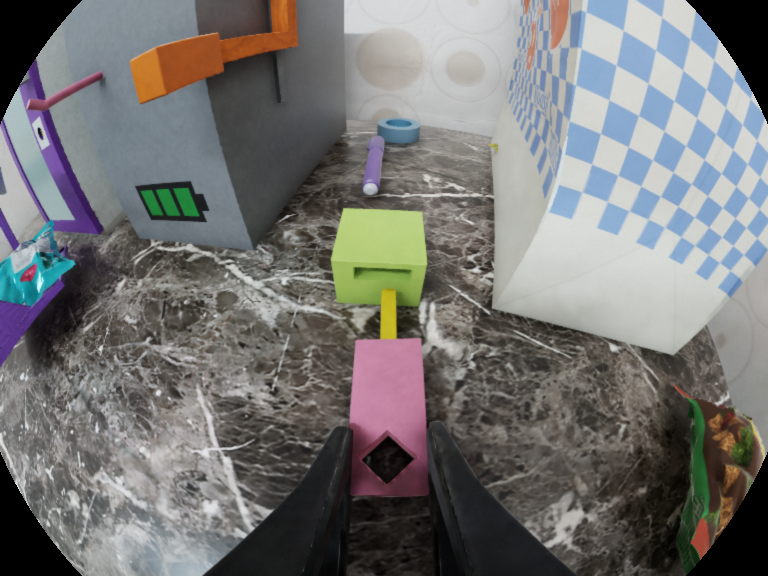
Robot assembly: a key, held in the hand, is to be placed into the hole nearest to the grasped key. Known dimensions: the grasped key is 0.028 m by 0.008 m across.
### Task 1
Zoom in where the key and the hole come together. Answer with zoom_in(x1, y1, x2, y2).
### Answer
zoom_in(290, 190, 570, 470)
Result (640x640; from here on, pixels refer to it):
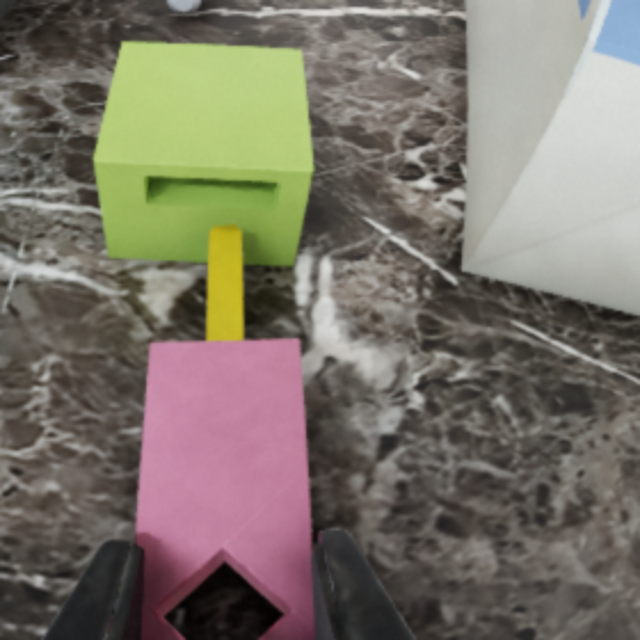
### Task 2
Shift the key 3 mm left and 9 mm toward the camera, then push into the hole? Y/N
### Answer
No. Swing the key's tail end 3 degrees away from the camera, pivoting on its leading end. Roll it 5 degrees clockwise, as seen from its tail end. Then make that move, and push it straight in.
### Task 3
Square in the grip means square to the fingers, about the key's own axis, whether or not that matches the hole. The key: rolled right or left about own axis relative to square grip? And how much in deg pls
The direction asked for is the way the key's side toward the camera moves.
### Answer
Left, 2 degrees
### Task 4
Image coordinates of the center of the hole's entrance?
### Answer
[211, 193]
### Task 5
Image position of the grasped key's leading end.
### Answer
[226, 231]
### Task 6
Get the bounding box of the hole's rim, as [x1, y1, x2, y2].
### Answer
[144, 175, 281, 210]
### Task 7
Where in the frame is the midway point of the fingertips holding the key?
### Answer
[223, 566]
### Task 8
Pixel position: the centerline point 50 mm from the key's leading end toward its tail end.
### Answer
[224, 441]
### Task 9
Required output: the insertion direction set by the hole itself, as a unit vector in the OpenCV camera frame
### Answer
[0.04, -0.76, 0.64]
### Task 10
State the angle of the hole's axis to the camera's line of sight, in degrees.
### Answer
47 degrees
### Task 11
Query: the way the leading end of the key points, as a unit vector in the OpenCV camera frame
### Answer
[0.01, -0.73, 0.69]
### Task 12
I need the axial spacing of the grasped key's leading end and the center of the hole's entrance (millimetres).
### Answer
3 mm
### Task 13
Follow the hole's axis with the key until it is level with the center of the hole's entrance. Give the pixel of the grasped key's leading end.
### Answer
[226, 219]
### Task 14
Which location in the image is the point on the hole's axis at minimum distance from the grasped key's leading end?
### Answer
[211, 205]
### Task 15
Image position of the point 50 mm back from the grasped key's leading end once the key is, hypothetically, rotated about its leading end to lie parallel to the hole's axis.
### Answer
[218, 447]
